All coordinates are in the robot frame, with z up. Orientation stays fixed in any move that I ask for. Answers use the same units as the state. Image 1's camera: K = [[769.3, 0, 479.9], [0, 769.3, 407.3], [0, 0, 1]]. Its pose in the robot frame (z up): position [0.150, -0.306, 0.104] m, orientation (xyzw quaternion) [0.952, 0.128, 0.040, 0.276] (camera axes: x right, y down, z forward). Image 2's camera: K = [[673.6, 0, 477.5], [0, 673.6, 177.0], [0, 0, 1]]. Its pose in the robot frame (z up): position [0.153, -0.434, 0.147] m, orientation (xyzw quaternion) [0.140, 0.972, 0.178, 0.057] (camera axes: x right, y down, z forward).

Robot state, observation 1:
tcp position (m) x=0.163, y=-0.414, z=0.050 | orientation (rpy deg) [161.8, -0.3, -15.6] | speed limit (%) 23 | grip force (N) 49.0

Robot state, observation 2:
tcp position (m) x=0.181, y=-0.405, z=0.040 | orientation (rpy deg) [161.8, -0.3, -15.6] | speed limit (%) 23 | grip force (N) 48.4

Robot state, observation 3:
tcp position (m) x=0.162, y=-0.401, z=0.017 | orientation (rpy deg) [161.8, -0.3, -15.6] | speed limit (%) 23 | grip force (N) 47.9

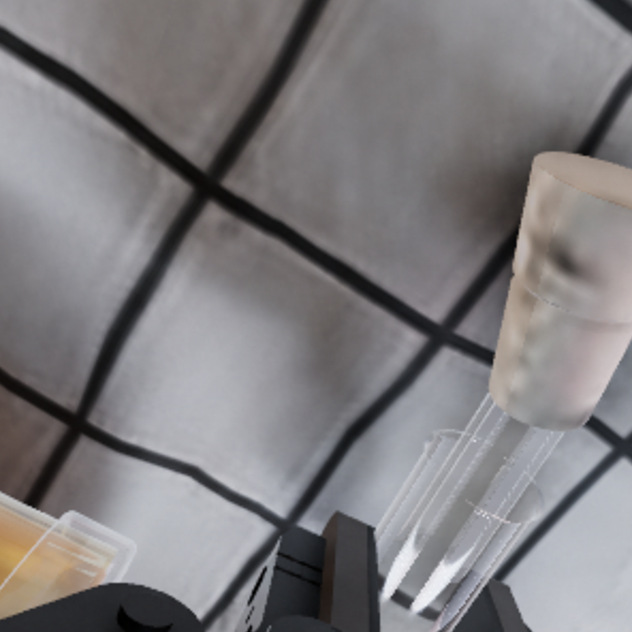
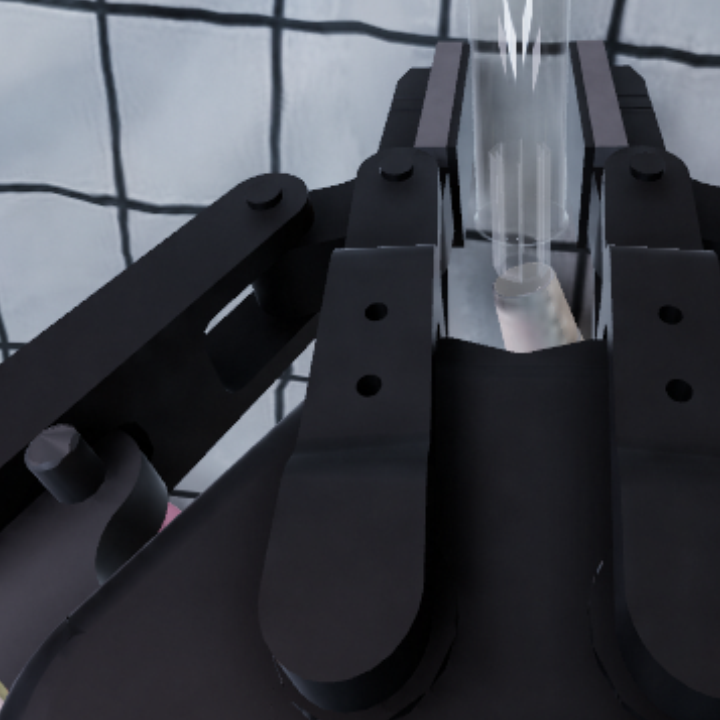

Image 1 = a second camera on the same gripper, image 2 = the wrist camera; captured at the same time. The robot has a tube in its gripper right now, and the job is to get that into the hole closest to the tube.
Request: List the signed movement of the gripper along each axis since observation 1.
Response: x=-0.001, y=0.013, z=-0.033
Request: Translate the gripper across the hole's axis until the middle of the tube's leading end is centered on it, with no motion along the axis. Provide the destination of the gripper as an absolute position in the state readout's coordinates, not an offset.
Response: x=0.162, y=-0.401, z=0.019
